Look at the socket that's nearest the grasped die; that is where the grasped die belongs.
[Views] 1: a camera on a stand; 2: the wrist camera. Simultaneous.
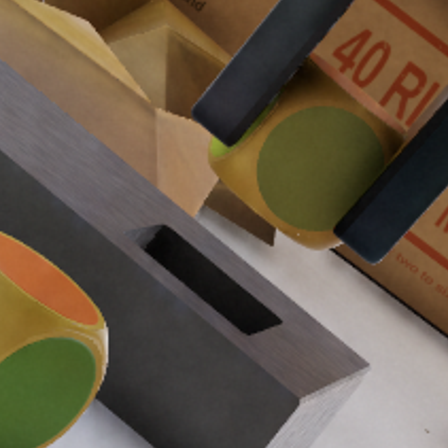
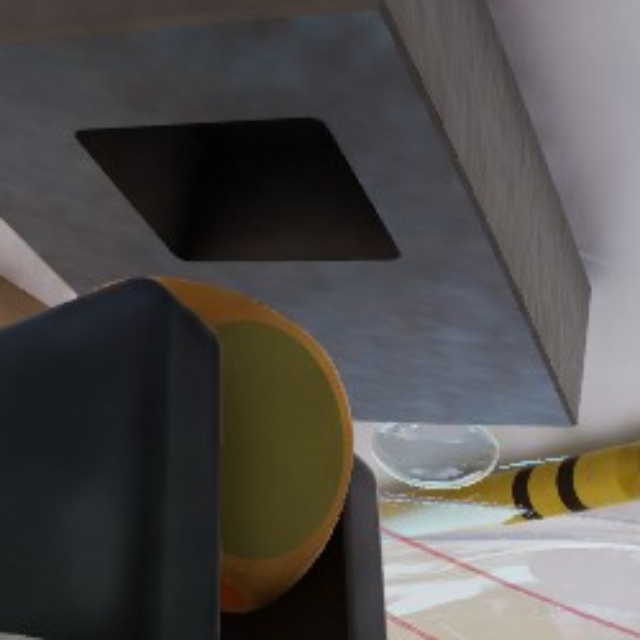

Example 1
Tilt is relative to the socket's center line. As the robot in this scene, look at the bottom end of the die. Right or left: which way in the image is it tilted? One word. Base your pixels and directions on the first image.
left

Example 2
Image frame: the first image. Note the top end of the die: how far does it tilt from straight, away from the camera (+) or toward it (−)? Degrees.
3°

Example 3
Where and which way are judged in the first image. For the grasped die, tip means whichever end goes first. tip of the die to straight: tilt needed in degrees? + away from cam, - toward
+3°

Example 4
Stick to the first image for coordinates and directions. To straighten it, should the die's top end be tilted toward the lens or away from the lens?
Toward the lens, 3 degrees.
